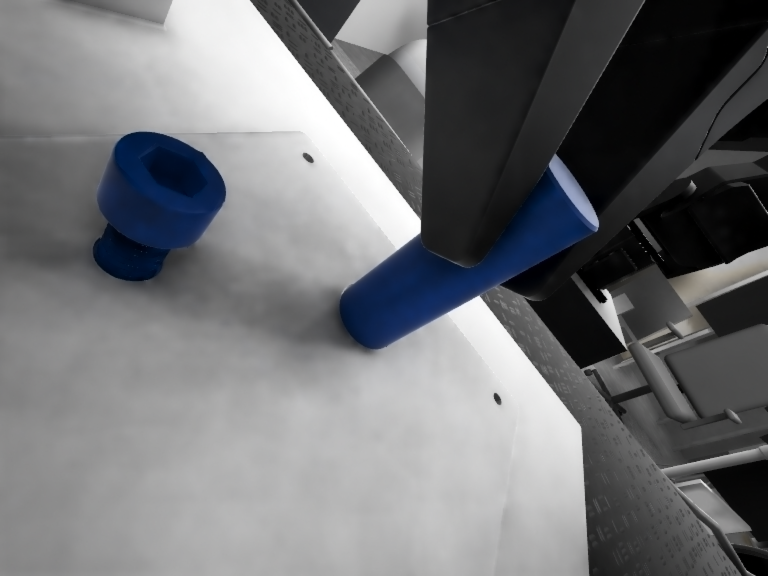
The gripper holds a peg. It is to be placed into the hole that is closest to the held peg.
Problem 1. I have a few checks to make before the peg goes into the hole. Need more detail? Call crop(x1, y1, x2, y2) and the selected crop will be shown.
crop(230, 80, 580, 430)
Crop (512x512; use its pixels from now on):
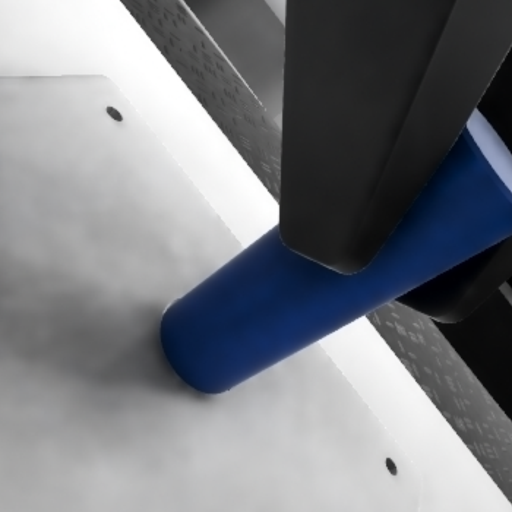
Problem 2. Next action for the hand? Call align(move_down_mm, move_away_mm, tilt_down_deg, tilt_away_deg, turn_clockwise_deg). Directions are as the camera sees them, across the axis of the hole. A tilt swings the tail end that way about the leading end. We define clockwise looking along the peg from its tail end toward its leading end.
align(-0.1, 3.6, -2, 5, 0)
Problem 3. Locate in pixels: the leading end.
(200, 347)
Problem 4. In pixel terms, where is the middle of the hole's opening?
(204, 343)
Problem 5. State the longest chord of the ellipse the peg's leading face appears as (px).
101
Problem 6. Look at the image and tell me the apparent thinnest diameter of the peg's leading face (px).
68
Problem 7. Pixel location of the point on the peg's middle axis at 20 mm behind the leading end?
(291, 287)
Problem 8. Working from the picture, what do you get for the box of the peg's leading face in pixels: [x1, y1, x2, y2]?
[158, 302, 237, 395]
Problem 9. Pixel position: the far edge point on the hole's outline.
(228, 326)
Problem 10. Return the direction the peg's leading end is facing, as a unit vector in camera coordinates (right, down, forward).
[-0.65, 0.45, 0.61]
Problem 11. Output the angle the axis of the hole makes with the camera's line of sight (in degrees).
52.7
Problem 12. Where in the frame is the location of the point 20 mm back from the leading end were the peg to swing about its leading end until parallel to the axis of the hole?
(293, 280)
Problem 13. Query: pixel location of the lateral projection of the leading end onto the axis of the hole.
(210, 338)
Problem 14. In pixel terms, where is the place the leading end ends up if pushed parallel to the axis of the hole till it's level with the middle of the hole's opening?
(193, 351)
